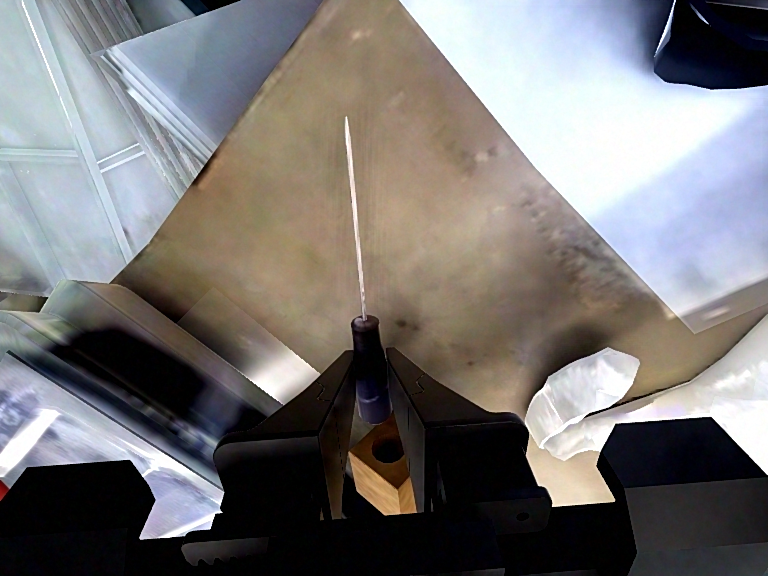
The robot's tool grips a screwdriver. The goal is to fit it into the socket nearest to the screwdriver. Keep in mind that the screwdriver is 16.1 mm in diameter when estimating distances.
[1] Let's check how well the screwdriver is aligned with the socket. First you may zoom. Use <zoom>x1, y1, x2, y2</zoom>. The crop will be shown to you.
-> <zoom>250, 330, 450, 530</zoom>
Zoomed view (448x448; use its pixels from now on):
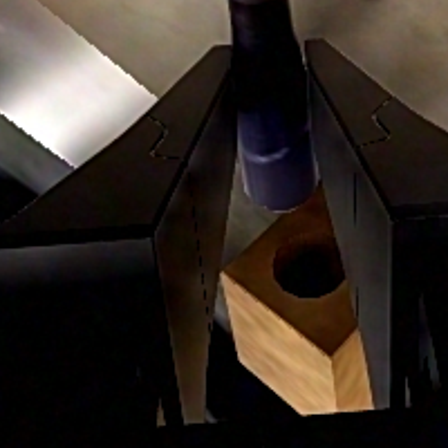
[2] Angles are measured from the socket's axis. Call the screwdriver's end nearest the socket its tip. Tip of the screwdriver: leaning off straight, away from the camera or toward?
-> Toward
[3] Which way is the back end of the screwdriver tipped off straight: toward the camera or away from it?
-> The back end is tipped away from the camera.
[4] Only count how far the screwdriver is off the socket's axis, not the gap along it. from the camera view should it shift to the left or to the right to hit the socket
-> to the right
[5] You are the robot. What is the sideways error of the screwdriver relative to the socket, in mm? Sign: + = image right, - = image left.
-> -4 mm
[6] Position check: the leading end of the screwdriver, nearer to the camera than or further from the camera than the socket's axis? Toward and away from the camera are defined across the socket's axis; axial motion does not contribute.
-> further
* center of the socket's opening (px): (310, 263)
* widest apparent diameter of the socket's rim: 77 px
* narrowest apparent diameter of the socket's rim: 65 px
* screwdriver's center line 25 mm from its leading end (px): (272, 108)
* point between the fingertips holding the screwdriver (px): (275, 55)
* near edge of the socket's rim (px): (315, 298)
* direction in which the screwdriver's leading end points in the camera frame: [0.07, 0.85, 0.52]
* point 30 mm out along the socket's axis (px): (299, 170)
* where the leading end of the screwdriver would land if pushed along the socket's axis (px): (290, 247)
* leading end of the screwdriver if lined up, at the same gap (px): (304, 211)
